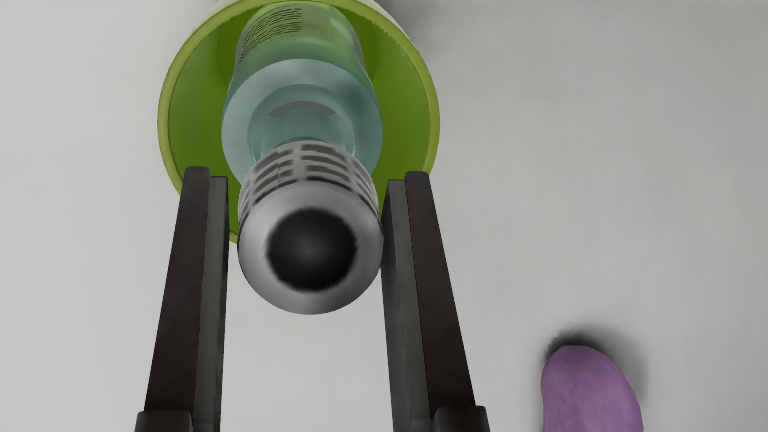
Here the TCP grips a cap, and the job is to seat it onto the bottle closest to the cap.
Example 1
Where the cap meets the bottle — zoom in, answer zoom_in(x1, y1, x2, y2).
zoom_in(190, 90, 460, 360)
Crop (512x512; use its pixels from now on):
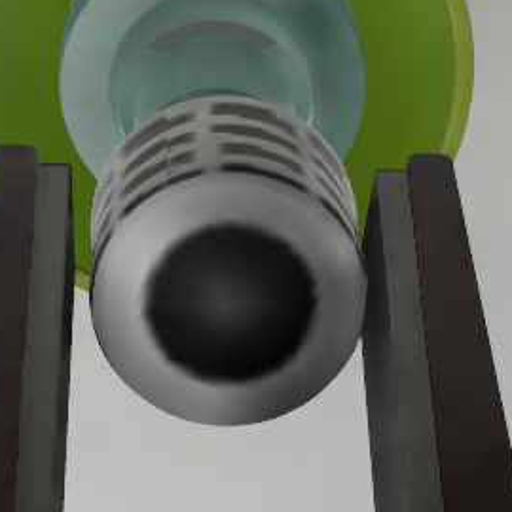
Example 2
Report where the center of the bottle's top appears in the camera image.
(217, 170)
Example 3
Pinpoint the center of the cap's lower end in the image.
(224, 223)
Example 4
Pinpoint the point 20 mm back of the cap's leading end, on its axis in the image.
(230, 291)
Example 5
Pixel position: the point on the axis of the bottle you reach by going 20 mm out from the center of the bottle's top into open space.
(221, 239)
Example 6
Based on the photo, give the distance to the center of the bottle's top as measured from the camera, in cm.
19.5 cm
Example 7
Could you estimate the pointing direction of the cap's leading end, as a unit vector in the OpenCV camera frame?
[-0.10, -0.32, 0.94]
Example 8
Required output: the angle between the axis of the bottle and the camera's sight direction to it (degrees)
20.9°
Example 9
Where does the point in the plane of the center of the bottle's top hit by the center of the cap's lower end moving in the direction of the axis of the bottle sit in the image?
(220, 154)
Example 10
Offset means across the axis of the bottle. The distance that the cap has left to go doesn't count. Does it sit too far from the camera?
No.
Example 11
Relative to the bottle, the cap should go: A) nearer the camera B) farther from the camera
B
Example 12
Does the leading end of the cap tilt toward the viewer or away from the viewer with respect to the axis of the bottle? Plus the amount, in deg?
Away, 4.3°
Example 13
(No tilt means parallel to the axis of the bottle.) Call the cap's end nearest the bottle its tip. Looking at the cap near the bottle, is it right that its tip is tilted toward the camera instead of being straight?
No
